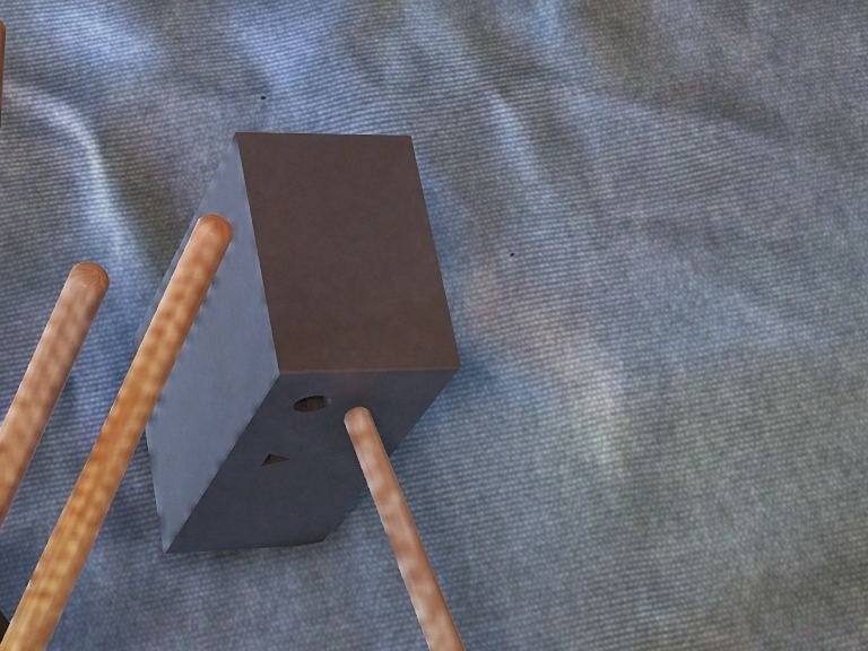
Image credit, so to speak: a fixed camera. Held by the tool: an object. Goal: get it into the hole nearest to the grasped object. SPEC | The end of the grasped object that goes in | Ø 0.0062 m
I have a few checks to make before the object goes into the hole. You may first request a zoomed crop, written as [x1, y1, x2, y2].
[260, 360, 470, 570]
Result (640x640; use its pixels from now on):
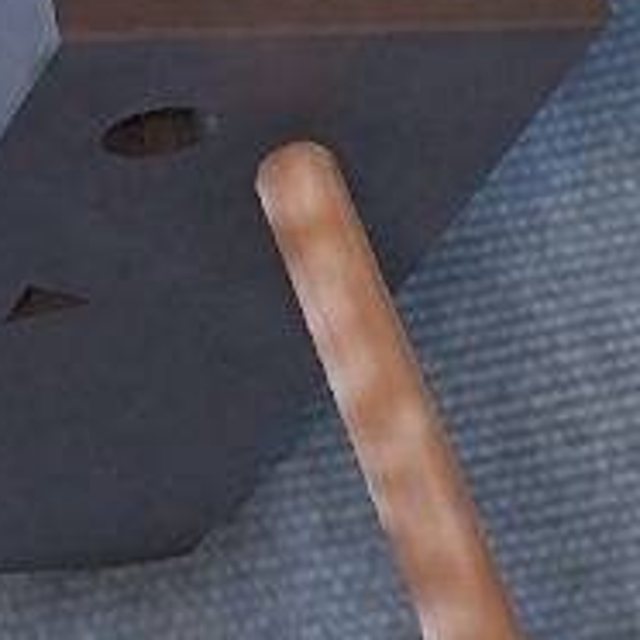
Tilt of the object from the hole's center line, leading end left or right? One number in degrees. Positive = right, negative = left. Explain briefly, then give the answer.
Leading end at [289, 157]
30 mm back along its center line: [430, 522]
If it were straight, that would be at [369, 567]
The difference has a component of 68.0 px right
At about 15.08 px/mm, that's 68.0 / 15.08 = 4.5 mm
Its tail end leans asin(4.5 / 30) = 9° that way, so its leading end points left
Answer: -9
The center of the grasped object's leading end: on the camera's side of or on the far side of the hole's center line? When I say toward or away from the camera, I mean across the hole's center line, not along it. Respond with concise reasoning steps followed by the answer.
Leading end at [289, 157], hole at [157, 133]
Gap along the axis ≈ 2.6 mm
Pushed straight in, it lands at [283, 123]
Its miss has a component of 14.1 px away from the camera
Scale that way ≈ 5.76 px/mm
Offset = 14.1 / 5.76 = 2.4 mm
Answer: far side
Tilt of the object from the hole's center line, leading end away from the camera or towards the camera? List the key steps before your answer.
If it were straight, the object would be seen about 67° from end-on
It's seen about 59° from end-on
Its tail end leans 67 - 59 = 8° towards the camera, so its leading end points away from the camera
Answer: away
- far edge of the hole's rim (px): [162, 155]
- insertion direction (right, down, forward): [-0.19, -0.89, 0.42]
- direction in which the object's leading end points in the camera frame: [-0.33, -0.78, 0.53]
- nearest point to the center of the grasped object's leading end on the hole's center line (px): [164, 167]
